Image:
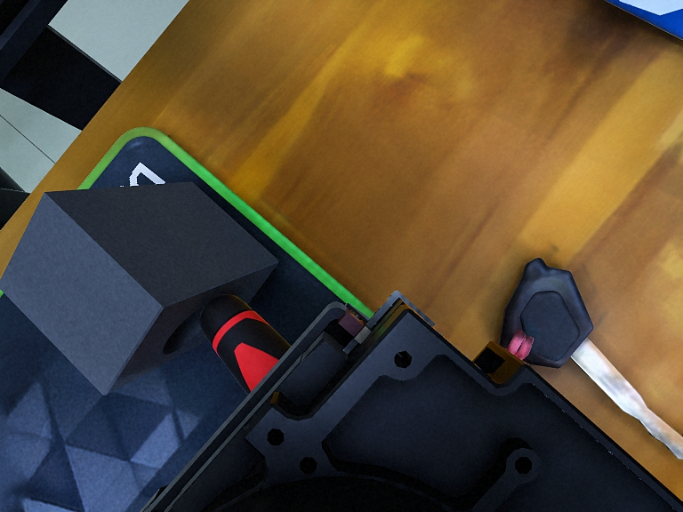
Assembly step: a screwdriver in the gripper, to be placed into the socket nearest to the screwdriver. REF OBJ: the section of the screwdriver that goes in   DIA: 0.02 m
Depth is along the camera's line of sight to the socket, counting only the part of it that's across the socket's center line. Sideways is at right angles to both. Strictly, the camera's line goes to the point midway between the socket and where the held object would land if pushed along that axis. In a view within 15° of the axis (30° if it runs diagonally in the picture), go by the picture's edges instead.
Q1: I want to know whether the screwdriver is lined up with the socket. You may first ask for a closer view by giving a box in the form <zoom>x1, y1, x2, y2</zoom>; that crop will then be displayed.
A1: <zoom>140, 210, 310, 380</zoom>
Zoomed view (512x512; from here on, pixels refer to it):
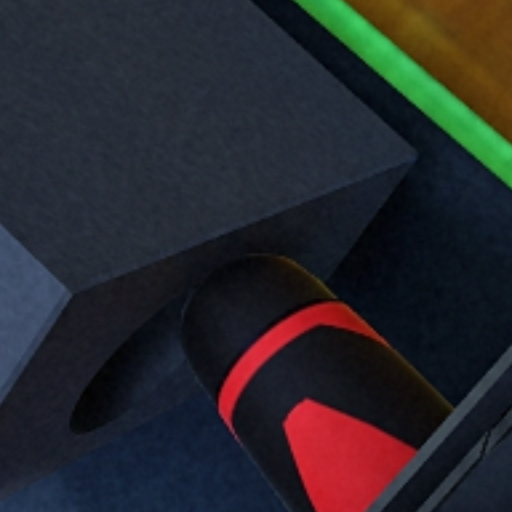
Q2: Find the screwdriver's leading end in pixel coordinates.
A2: (220, 285)
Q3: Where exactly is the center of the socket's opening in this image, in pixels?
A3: (152, 355)
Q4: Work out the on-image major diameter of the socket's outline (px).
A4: 218 px
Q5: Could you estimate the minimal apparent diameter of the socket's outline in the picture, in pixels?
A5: 55 px
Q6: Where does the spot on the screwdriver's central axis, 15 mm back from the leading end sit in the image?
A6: (298, 376)
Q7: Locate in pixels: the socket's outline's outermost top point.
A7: (228, 279)
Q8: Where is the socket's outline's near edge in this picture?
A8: (129, 336)
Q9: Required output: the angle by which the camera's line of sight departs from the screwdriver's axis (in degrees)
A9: 61°
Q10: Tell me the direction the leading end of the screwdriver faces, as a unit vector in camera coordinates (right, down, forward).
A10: [-0.67, -0.63, 0.39]
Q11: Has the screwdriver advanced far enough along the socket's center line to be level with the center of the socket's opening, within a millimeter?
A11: Yes
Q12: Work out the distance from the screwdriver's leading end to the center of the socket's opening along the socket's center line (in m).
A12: 0.0009 m
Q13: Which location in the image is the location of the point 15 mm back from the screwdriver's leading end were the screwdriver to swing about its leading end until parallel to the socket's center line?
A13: (314, 375)
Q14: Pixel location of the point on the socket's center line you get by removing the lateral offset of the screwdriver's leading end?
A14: (157, 360)
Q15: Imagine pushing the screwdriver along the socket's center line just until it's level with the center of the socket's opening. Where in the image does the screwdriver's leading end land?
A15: (214, 280)
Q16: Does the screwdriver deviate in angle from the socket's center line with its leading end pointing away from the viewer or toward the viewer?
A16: Away
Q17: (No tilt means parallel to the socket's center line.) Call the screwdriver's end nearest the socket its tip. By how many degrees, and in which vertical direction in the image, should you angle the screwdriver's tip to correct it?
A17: 5° down
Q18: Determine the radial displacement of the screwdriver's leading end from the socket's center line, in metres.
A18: 0.0114 m
